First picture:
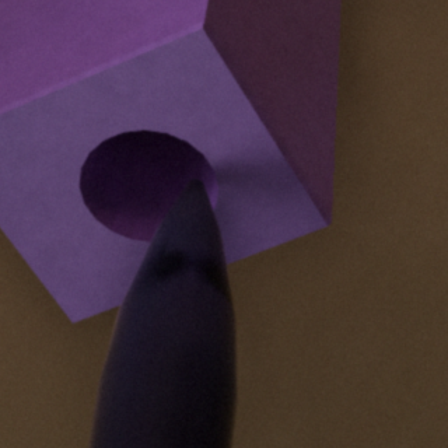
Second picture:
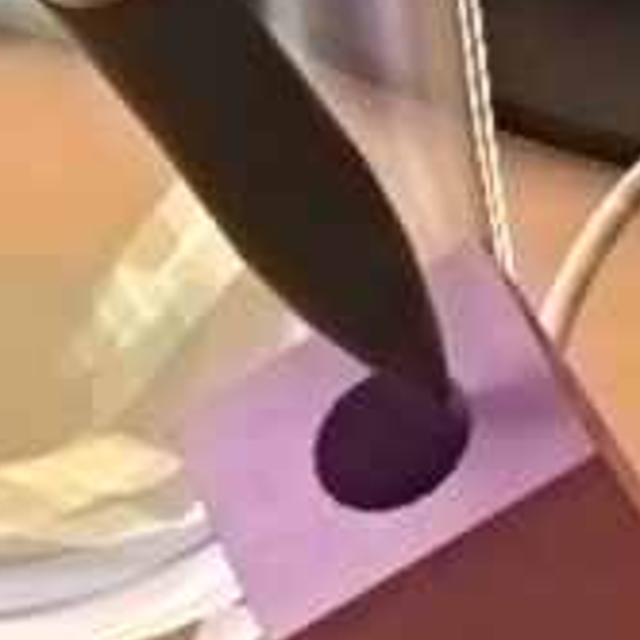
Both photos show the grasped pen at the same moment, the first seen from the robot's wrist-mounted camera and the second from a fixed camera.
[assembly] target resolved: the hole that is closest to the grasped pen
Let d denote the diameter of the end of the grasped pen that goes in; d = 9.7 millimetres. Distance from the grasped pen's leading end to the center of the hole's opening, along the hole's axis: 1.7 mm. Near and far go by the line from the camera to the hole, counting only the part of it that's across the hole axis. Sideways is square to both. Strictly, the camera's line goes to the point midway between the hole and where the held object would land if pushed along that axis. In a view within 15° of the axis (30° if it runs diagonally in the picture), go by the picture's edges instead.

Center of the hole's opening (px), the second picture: (392, 437)
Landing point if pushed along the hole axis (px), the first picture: (197, 173)
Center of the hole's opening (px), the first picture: (148, 187)
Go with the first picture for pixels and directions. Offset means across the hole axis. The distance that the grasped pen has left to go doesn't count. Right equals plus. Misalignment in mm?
4 mm
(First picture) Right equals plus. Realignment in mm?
-4 mm
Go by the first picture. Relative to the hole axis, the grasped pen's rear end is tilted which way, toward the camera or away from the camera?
Away
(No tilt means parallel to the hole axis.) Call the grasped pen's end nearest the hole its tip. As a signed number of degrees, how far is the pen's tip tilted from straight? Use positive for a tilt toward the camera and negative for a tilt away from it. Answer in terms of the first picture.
+2°
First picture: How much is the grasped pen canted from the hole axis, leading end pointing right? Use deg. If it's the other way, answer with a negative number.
-1
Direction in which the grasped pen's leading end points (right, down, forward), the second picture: [0.37, 0.39, 0.84]
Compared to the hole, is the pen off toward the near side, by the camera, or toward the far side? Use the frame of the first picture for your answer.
Toward the near side, 2 mm.
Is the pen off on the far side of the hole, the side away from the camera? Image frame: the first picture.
No
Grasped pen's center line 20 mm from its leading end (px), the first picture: (171, 366)
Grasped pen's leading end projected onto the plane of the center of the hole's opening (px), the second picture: (451, 409)
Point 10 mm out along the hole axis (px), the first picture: (133, 266)
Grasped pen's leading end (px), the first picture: (195, 185)
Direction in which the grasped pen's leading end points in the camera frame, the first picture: [0.03, -0.56, 0.83]
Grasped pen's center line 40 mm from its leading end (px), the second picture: (184, 48)
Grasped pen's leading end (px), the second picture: (441, 395)
